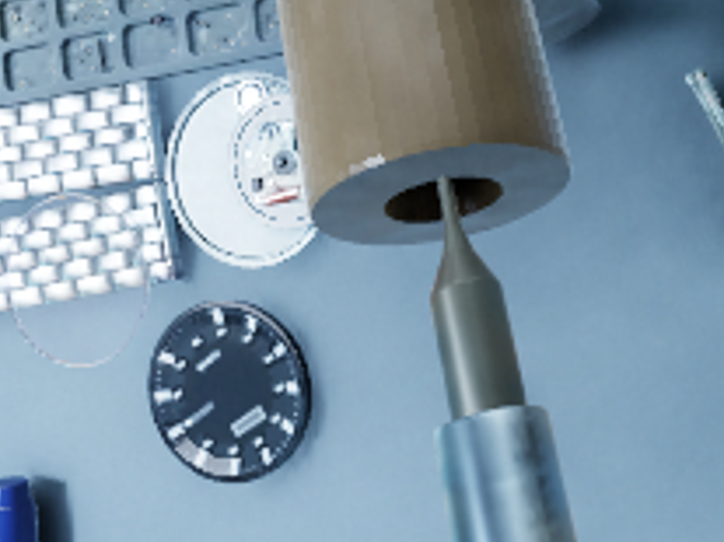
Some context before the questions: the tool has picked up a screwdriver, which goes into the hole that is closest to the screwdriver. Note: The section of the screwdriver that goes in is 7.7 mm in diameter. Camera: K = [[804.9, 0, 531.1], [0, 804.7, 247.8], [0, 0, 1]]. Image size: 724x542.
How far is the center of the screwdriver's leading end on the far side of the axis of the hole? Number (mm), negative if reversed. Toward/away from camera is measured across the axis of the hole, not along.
-9.6
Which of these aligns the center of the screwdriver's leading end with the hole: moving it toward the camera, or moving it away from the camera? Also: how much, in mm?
away, 9.6 mm
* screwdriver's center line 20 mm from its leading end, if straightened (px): (497, 449)
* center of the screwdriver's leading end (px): (443, 178)
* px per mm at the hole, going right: 11.6
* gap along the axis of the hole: 1.7 mm
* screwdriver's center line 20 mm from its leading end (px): (495, 446)
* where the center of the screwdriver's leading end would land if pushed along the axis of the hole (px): (439, 157)
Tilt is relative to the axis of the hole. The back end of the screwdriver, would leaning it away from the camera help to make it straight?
Yes
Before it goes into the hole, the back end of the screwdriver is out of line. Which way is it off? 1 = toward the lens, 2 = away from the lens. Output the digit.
1
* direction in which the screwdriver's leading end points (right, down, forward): [-0.21, -0.91, 0.36]
